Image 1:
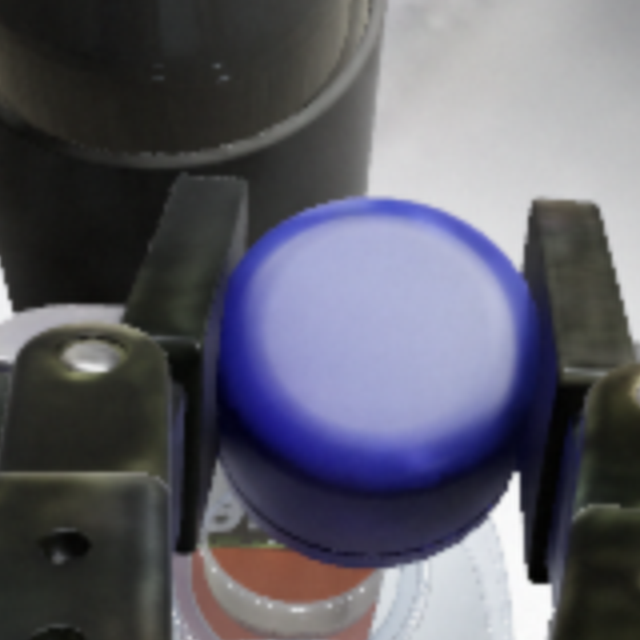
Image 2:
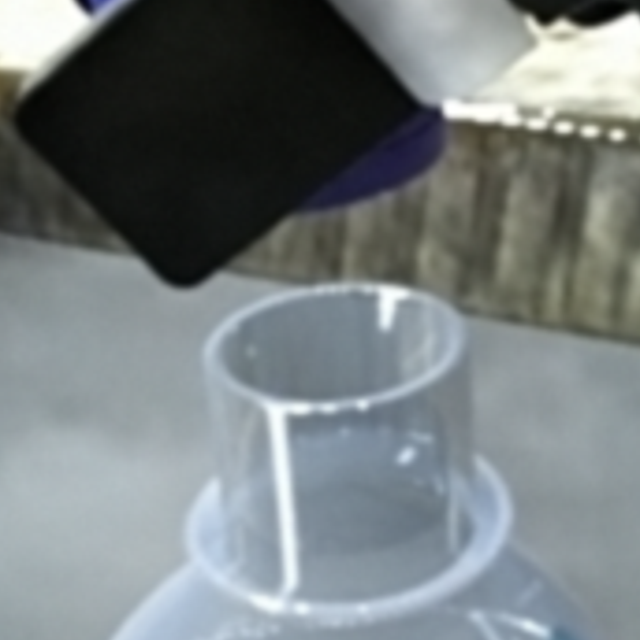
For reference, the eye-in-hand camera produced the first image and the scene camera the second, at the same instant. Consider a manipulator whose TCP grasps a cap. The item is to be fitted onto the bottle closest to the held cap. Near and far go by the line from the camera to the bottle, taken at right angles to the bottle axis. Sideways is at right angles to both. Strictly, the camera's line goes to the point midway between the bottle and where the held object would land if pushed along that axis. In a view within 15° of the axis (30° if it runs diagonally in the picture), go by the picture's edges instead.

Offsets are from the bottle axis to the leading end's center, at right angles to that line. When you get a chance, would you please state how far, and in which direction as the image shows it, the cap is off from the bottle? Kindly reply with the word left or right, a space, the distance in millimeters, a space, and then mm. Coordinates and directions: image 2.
left 3.0 mm
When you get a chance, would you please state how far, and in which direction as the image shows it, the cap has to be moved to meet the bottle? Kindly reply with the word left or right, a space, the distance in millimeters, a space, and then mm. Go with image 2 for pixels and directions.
right 3.0 mm
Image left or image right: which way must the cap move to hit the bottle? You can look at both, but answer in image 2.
Image right
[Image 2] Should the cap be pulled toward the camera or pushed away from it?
pulled
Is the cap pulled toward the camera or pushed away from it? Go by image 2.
pushed
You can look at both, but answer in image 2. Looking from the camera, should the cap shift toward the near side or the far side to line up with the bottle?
Near side
